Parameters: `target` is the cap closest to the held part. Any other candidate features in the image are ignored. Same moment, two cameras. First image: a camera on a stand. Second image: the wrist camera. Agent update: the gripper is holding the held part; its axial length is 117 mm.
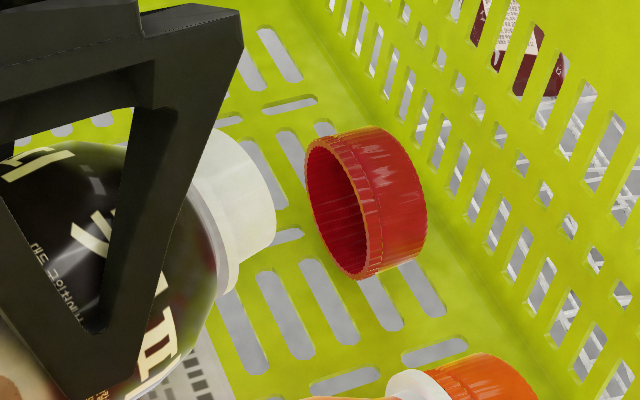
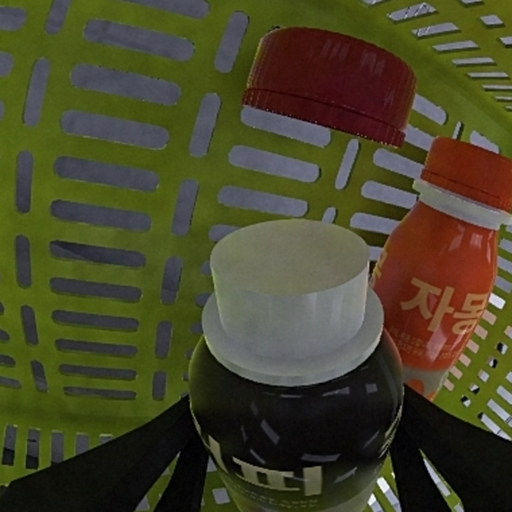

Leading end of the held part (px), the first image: (232, 188)
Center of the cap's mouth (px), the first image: (335, 210)
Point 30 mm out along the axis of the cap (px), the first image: (231, 243)
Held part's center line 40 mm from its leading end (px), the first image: (98, 264)
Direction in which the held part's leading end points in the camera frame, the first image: [0.73, -0.45, 0.51]
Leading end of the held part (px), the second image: (289, 249)
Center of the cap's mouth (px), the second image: (321, 124)
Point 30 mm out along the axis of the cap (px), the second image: (289, 239)
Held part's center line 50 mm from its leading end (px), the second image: (296, 396)
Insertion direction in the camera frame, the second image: [0.26, -0.92, -0.29]
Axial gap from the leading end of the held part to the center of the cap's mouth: 26.9 mm
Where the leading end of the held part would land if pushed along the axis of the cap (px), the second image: (324, 124)
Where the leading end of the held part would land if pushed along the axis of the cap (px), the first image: (327, 160)
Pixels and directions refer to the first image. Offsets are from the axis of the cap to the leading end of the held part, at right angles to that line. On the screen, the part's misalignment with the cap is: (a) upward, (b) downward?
(a) upward
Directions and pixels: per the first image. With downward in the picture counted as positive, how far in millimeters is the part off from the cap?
-13.2 mm
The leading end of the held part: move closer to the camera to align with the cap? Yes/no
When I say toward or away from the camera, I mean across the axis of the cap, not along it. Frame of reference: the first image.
No
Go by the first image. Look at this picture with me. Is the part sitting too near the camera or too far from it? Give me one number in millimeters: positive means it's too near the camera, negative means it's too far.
+5.7 mm
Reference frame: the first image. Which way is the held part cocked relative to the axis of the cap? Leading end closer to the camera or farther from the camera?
Farther
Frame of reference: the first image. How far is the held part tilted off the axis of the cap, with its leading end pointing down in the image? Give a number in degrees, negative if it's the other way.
-12
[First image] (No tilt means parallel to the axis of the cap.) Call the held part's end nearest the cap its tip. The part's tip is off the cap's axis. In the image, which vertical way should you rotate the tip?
Down
